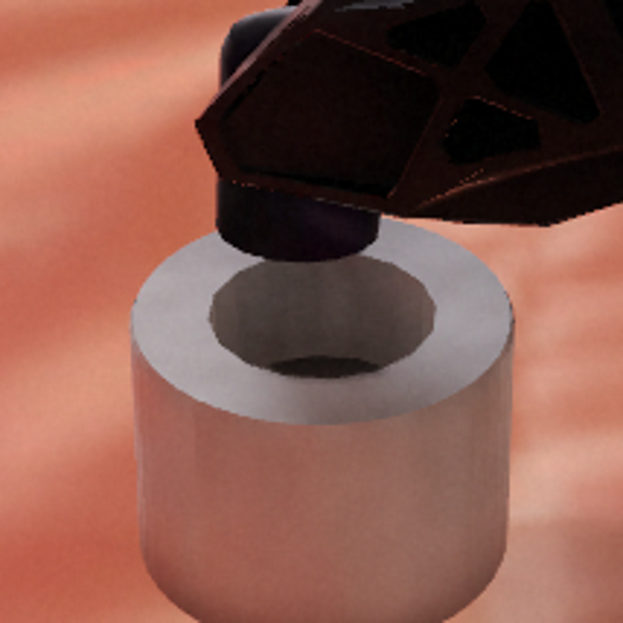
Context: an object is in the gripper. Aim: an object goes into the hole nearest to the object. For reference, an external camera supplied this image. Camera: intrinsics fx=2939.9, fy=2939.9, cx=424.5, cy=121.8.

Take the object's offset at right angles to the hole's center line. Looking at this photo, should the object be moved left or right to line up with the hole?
It should be moved right.

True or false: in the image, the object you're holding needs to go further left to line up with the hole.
False

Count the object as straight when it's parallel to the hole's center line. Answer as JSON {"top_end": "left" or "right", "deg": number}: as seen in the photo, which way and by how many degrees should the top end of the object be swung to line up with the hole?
{"top_end": "left", "deg": 2}

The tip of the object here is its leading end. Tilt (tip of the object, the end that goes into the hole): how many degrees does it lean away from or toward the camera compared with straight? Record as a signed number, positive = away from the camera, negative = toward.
-7°

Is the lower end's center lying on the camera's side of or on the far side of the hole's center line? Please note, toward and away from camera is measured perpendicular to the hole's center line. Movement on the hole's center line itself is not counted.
far side

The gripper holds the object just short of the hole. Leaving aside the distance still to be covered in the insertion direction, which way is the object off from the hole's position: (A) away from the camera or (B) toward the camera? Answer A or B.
A

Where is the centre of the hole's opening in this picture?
(322, 312)

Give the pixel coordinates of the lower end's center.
(297, 226)

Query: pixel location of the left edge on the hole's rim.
(207, 314)

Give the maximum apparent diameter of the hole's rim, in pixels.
225 px

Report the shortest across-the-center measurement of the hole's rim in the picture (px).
126 px

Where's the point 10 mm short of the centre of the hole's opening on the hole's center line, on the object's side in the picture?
(321, 219)

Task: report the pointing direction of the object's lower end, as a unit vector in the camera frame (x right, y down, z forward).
[-0.05, 0.92, 0.40]

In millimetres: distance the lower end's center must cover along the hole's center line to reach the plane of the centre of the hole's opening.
8.1 mm

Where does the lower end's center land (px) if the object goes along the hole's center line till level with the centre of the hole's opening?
(298, 302)

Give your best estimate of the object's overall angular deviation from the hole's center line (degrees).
7°
